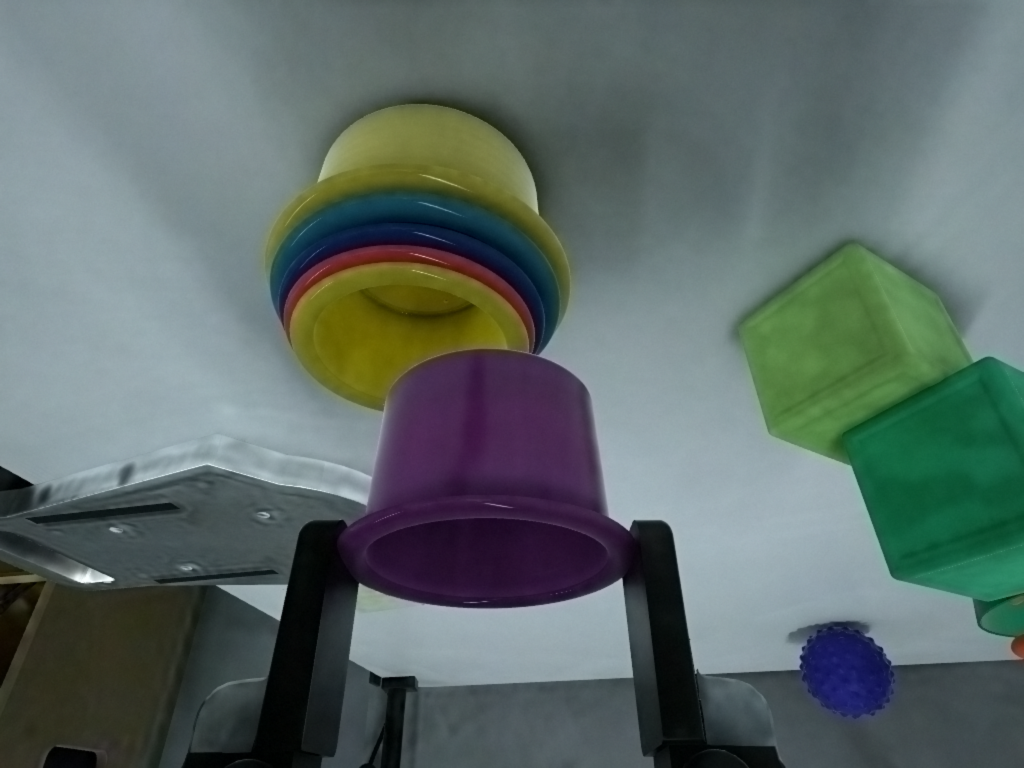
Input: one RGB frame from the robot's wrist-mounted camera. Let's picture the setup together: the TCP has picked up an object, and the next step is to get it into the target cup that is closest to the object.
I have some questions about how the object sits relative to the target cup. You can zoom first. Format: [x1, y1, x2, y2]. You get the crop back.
[260, 80, 880, 700]
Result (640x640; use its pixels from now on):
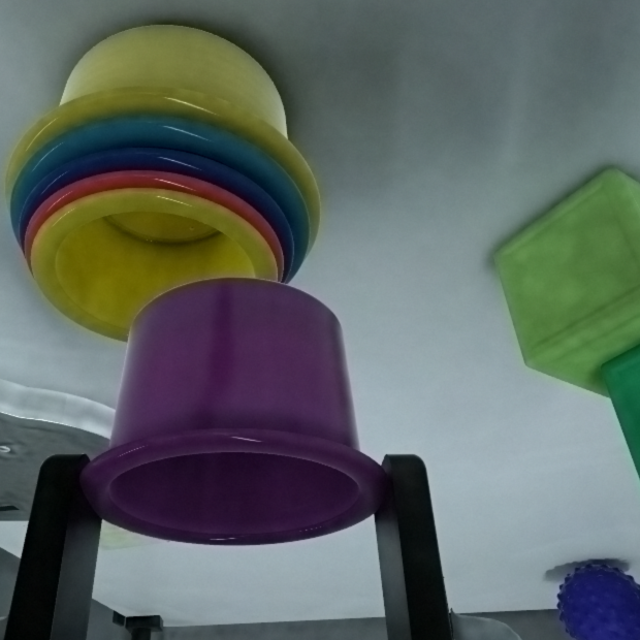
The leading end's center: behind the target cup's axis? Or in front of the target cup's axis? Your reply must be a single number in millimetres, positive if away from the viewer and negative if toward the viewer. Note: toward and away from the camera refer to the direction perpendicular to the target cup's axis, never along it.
-16.3
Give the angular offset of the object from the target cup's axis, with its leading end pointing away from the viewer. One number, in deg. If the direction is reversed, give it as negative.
0
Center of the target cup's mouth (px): (156,284)
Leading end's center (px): (237,334)
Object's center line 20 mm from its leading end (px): (236,414)
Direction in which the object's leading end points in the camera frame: [-0.01, -0.82, 0.58]
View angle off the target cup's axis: 52 degrees
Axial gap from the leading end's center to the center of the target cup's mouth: 25.7 mm
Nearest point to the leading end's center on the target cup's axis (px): (147,366)
